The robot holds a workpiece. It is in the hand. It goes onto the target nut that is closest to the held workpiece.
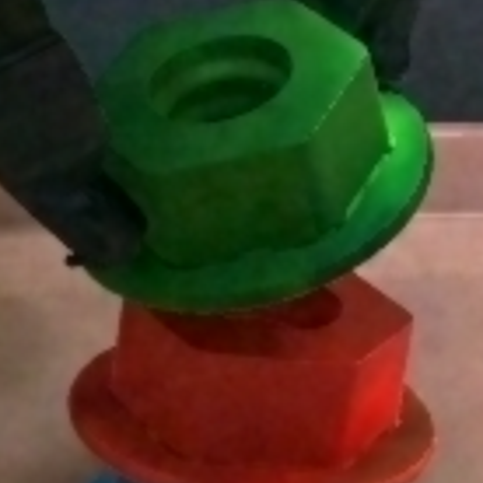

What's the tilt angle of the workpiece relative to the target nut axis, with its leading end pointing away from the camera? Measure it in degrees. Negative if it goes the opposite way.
18

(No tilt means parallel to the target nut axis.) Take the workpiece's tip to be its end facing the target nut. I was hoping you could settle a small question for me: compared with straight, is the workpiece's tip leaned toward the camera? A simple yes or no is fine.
No

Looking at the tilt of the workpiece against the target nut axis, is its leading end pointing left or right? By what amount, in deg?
right, 19 degrees

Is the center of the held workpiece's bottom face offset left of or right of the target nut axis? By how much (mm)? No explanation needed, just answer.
left, 3.2 mm

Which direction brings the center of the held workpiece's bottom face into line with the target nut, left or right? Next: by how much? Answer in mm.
right, 3.2 mm

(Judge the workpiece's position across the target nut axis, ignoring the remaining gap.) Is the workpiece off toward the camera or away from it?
away
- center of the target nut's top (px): [271, 298]
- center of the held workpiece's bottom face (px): [252, 192]
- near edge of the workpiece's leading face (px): [254, 314]
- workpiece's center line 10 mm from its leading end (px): [227, 106]
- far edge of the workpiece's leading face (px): [251, 85]
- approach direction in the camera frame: [-0.18, 0.93, 0.31]
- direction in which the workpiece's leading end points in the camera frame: [0.14, 0.79, 0.60]
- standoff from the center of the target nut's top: 8.4 mm
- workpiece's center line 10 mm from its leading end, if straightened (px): [267, 90]
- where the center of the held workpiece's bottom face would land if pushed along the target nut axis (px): [240, 275]
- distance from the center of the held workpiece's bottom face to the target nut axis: 5.4 mm
